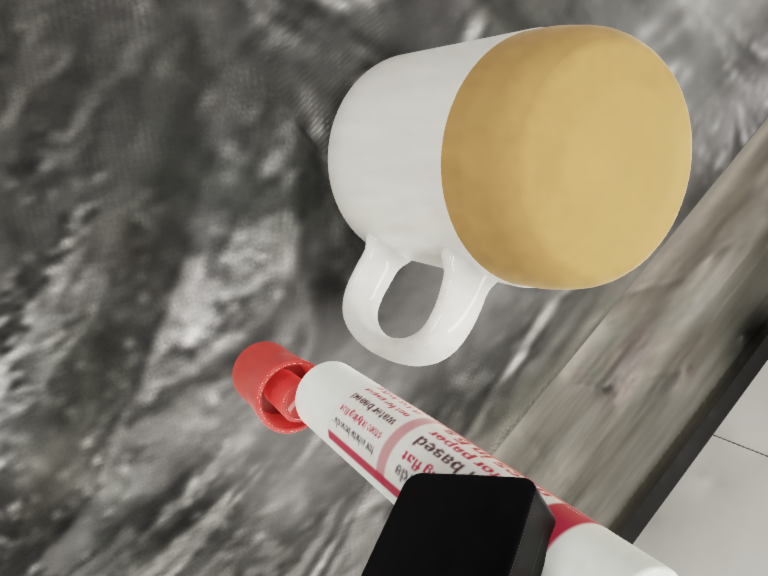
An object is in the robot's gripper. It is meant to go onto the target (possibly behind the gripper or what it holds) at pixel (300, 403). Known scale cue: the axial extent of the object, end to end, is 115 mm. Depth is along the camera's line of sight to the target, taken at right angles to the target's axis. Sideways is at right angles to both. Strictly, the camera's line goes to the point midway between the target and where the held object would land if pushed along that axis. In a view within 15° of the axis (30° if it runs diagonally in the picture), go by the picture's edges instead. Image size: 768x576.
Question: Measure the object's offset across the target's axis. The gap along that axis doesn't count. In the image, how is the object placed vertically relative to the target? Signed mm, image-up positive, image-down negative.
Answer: +5.5 mm
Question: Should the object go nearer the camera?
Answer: Yes
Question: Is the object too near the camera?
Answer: No
